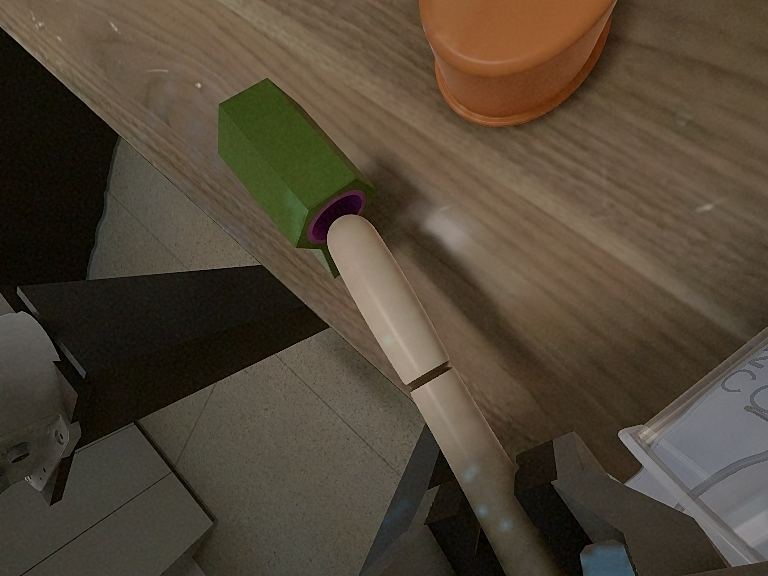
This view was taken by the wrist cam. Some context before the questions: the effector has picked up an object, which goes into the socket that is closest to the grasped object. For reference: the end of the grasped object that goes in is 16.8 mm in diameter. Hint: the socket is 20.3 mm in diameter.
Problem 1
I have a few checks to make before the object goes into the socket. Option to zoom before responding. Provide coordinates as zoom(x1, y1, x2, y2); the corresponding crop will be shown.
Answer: zoom(240, 130, 500, 390)
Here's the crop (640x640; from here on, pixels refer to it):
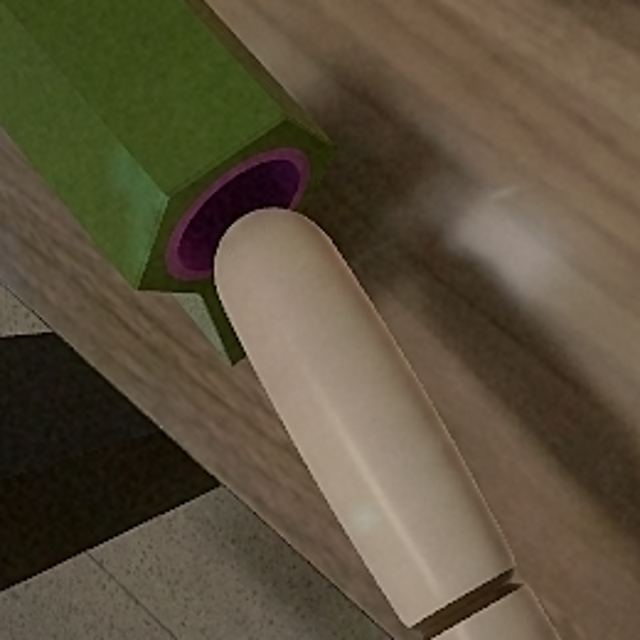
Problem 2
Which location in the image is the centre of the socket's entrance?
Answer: (240, 218)
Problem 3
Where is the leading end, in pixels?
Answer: (250, 226)
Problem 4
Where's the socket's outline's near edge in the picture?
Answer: (216, 190)
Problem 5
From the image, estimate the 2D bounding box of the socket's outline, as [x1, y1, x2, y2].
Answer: [178, 159, 299, 270]
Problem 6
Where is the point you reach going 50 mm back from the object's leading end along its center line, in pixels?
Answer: (441, 560)
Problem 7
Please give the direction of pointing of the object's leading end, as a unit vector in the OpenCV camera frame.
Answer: [-0.47, -0.82, 0.33]
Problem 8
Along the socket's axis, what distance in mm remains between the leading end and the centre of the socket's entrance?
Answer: 1.9 mm
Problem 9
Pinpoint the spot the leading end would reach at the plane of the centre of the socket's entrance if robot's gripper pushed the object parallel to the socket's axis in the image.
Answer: (241, 216)
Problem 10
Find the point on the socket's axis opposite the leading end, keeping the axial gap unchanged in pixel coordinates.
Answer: (249, 228)
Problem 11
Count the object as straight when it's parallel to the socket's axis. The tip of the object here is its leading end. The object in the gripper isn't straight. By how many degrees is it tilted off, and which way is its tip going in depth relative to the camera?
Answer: 12°, tip away from the camera
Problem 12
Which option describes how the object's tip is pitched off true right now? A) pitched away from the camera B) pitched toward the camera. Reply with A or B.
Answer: A
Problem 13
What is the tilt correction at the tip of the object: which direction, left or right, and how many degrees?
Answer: Left, 9°
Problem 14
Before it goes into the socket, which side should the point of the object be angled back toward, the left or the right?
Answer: It should be angled back toward the left.
